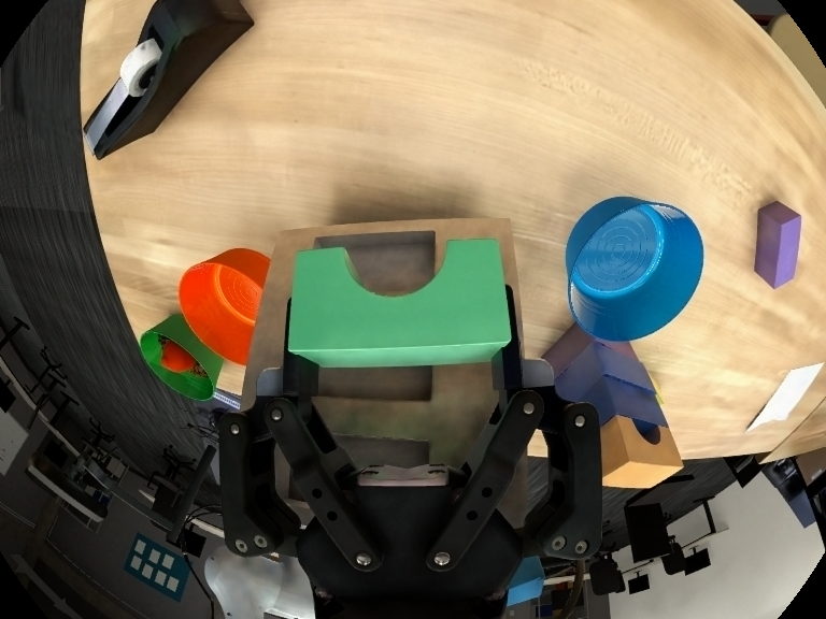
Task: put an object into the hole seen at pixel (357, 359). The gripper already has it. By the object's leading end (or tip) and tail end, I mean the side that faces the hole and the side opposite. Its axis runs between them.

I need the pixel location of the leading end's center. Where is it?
(404, 323)
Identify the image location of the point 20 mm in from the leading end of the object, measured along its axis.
(399, 308)
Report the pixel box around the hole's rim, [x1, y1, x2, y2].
[285, 322, 433, 401]
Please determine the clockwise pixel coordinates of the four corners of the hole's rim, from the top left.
(296, 322), (433, 322), (431, 401), (285, 393)
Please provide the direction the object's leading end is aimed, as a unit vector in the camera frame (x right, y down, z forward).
[0.08, 0.31, 0.95]
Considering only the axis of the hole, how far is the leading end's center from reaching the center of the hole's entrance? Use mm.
22 mm
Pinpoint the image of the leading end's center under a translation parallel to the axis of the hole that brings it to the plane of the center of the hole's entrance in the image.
(411, 339)
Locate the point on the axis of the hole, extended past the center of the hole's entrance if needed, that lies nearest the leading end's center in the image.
(343, 346)
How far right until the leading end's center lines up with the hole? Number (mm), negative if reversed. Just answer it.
-28
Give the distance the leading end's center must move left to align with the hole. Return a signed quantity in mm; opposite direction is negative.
+28
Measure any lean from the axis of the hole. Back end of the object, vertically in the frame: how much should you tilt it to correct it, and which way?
6°, up
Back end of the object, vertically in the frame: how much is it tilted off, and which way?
6°, down
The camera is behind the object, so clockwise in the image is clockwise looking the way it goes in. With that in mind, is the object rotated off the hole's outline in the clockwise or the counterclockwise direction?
It's rotated off in the counterclockwise direction.
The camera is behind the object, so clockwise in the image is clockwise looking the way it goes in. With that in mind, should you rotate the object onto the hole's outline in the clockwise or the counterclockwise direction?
Rotate it in the clockwise direction.
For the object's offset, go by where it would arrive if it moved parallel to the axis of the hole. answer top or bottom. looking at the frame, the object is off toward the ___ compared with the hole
top
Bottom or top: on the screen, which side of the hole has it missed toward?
top
